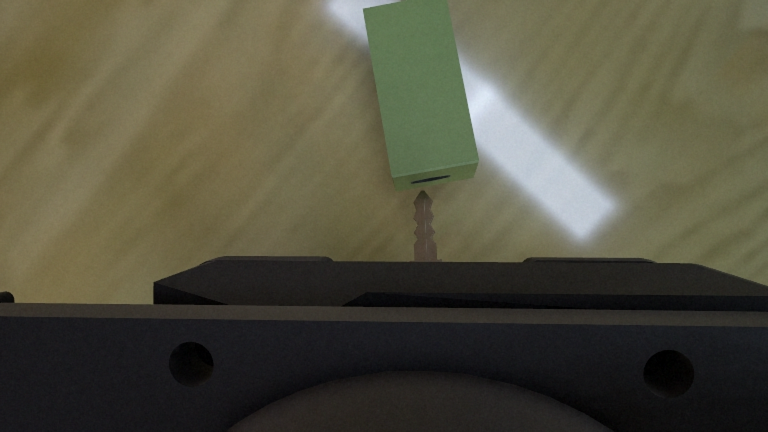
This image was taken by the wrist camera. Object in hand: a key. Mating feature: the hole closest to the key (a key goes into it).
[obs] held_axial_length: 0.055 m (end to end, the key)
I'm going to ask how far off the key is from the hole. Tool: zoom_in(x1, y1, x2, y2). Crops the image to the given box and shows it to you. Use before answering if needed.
zoom_in(370, 170, 490, 290)
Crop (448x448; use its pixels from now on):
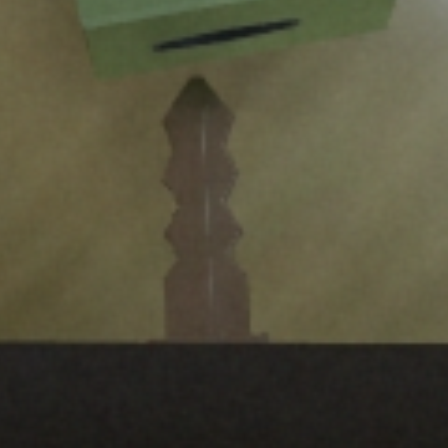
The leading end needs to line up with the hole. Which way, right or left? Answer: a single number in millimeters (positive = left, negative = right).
-2.5
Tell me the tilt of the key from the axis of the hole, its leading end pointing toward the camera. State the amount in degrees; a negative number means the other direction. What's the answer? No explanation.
-7
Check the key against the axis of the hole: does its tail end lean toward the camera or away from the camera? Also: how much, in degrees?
Toward, 7°
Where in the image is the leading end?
[196, 78]
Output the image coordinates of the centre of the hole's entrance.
[225, 35]
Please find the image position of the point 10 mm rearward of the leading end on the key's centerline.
[202, 220]
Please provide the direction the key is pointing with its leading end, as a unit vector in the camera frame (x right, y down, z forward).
[-0.03, -0.96, 0.28]
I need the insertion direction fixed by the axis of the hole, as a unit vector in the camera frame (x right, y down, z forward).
[-0.16, -0.97, 0.18]
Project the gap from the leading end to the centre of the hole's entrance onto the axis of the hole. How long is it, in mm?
2.6 mm
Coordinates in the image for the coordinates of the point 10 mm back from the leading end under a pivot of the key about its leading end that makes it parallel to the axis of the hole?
[222, 221]
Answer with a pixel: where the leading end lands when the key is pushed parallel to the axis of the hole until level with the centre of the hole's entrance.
[189, 41]
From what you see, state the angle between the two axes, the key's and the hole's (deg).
10°
